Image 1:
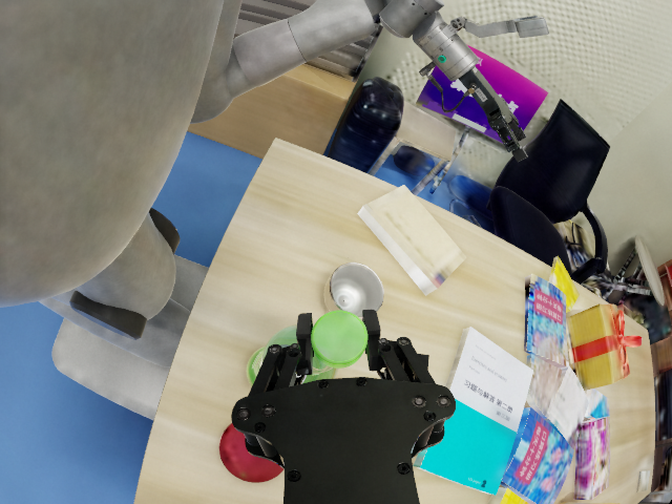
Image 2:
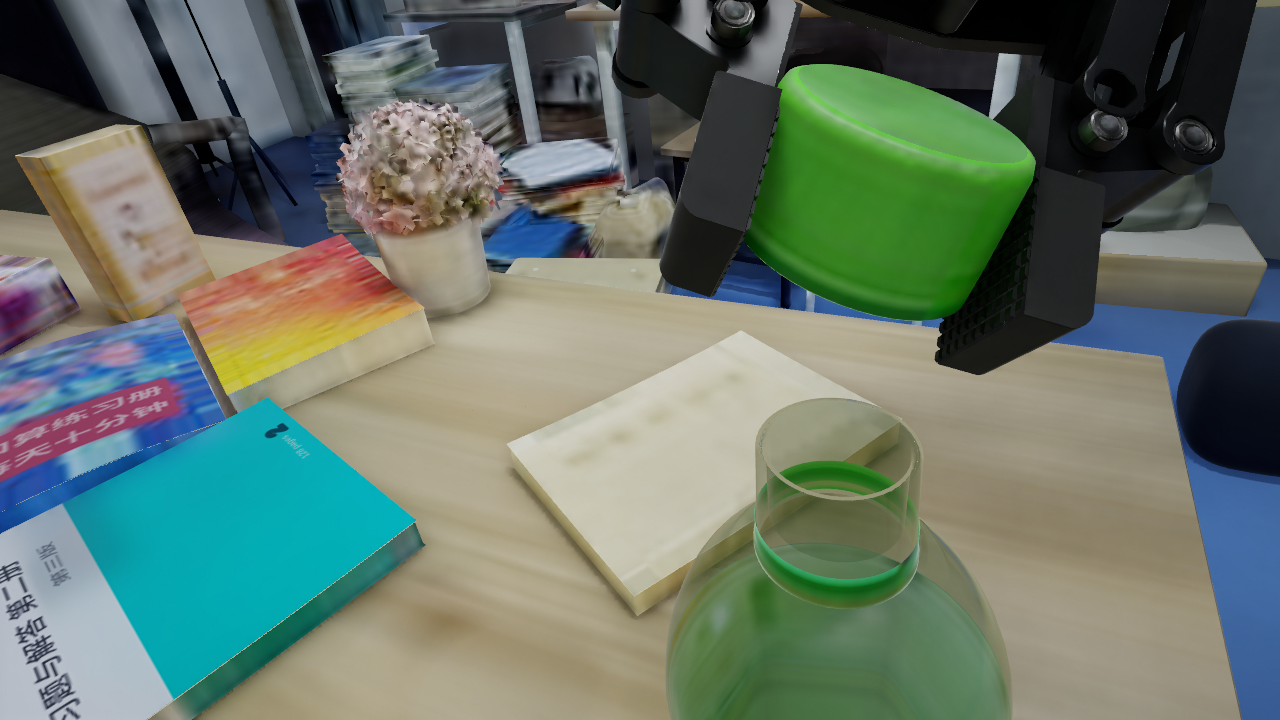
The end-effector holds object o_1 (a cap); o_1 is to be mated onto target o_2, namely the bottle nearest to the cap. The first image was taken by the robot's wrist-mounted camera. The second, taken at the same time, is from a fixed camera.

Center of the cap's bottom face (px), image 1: (338, 342)
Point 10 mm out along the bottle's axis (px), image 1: (325, 351)
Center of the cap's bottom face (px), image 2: (847, 249)
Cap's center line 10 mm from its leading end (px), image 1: (338, 338)
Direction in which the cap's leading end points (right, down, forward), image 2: [-0.24, 0.76, 0.60]
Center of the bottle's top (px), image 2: (837, 446)
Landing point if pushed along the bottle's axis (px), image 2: (834, 453)
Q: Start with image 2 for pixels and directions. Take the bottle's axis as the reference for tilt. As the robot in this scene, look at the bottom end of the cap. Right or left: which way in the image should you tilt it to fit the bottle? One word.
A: right
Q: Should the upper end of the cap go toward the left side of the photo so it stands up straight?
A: Yes
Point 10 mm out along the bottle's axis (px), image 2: (840, 394)
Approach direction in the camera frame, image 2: [0.10, 0.83, 0.55]
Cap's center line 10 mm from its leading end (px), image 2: (883, 176)
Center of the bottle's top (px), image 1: (321, 353)
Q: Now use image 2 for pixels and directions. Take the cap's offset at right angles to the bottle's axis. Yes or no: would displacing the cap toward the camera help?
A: No
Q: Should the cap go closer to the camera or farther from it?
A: Farther
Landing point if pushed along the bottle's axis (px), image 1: (321, 351)
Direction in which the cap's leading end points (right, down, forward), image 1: [0.01, 0.47, 0.88]
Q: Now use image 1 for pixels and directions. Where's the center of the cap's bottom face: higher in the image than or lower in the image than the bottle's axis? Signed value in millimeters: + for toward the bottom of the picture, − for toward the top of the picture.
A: -1.3
